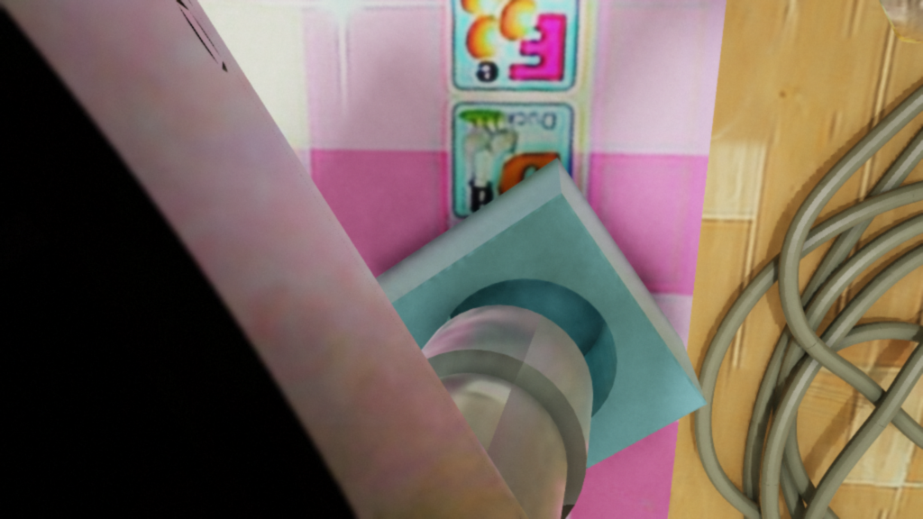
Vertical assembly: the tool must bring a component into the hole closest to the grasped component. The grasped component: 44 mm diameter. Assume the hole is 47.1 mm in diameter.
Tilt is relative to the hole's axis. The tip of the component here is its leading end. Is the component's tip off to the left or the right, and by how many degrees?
The right, 6°
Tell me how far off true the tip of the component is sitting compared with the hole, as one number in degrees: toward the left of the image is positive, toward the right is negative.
-6°
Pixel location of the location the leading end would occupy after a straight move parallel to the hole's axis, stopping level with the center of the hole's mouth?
[504, 365]
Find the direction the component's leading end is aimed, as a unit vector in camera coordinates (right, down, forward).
[0.19, -0.19, 0.96]
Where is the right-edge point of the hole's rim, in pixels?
[616, 368]
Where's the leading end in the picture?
[502, 391]
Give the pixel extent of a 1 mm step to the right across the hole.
3.8
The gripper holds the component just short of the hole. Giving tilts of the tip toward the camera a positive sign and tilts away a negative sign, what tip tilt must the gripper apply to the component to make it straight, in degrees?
+8°
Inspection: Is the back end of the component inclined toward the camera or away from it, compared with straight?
The back end is inclined 8° toward the camera.
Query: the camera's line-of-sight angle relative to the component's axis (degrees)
22°
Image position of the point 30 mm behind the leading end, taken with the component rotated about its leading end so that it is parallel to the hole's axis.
[497, 460]
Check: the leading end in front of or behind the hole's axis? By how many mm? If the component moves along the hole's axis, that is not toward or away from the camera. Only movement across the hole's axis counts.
behind, 1.2 mm
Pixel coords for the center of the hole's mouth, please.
[525, 363]
